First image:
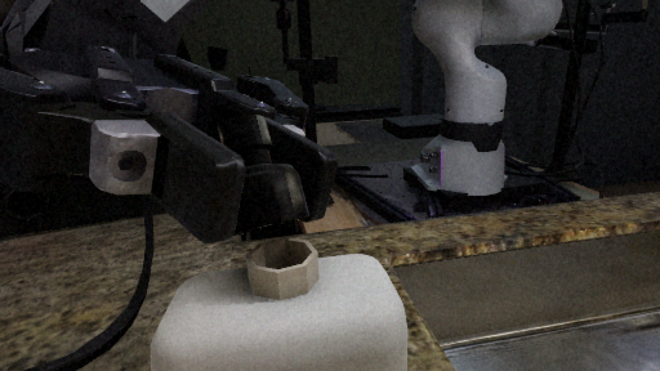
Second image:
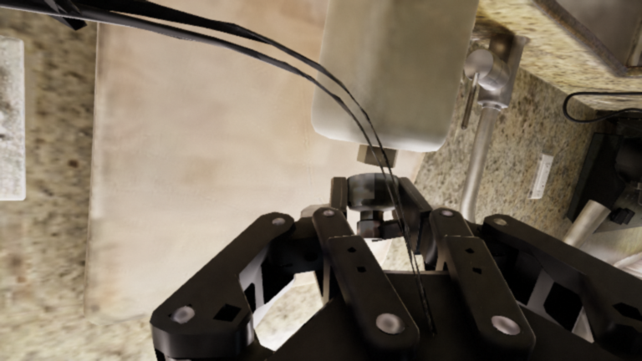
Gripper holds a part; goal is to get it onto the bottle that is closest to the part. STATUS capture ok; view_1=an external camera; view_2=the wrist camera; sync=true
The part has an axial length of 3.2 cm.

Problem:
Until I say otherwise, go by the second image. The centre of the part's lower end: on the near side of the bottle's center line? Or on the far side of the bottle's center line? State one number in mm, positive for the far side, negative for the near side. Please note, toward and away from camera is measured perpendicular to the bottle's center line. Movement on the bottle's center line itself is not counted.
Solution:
-3.6
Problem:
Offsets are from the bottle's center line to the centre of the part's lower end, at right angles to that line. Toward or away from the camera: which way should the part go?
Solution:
Away from the camera
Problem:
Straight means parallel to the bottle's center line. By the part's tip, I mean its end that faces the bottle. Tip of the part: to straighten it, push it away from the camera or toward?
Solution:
Toward
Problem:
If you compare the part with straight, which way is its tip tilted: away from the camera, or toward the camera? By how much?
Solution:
Away from the camera, 22 degrees
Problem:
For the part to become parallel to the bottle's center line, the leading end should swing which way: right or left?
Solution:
Right
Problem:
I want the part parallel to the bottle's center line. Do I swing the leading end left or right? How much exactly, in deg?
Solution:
Right, 11 degrees
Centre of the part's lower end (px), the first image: [268, 228]
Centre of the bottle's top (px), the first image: [281, 253]
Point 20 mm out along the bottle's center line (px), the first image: [275, 185]
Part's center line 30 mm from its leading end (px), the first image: [242, 123]
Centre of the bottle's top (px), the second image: [375, 164]
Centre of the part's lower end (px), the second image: [372, 178]
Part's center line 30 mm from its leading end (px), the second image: [371, 239]
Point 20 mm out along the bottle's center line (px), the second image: [367, 201]
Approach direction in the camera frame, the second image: [0.18, -0.97, -0.17]
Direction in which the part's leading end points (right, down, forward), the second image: [0.05, -0.97, 0.23]
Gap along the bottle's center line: 7.0 mm
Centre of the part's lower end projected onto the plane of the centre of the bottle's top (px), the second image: [375, 164]
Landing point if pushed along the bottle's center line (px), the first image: [271, 250]
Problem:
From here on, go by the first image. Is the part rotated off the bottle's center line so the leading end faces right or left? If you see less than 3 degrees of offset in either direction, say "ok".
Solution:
Right
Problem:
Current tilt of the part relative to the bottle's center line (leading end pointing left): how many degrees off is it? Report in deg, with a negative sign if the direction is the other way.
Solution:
-8
